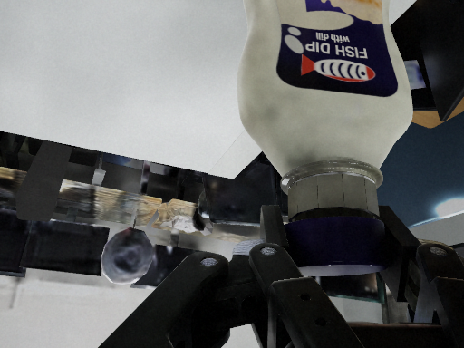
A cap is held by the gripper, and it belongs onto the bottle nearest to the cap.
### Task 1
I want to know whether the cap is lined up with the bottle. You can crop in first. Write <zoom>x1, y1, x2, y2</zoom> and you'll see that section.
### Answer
<zoom>180, 110, 390, 320</zoom>
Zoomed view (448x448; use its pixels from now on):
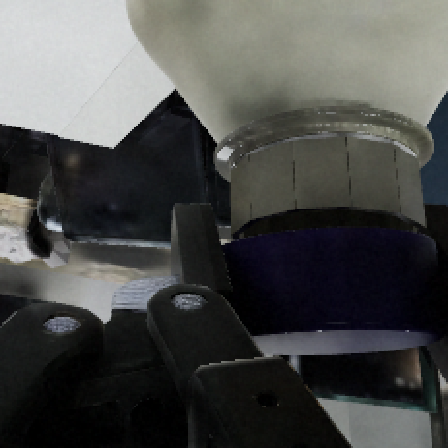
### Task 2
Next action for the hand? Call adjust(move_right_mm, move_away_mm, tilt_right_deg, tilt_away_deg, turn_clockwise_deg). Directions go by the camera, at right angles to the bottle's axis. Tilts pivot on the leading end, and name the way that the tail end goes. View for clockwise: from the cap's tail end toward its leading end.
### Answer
adjust(1.8, 0.5, -1, -5, 0)
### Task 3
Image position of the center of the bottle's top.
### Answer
(327, 239)
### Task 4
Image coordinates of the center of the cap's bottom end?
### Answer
(317, 250)
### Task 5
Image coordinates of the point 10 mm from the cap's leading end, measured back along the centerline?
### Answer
(322, 305)
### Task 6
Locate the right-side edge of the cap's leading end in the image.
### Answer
(436, 245)
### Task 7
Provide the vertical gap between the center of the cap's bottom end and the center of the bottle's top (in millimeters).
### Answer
2.3
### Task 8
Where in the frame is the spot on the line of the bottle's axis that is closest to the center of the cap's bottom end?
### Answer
(327, 251)
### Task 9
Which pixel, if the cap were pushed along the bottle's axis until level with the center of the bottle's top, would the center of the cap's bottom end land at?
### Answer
(317, 239)
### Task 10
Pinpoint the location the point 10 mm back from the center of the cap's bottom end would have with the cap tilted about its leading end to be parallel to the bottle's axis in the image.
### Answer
(321, 304)
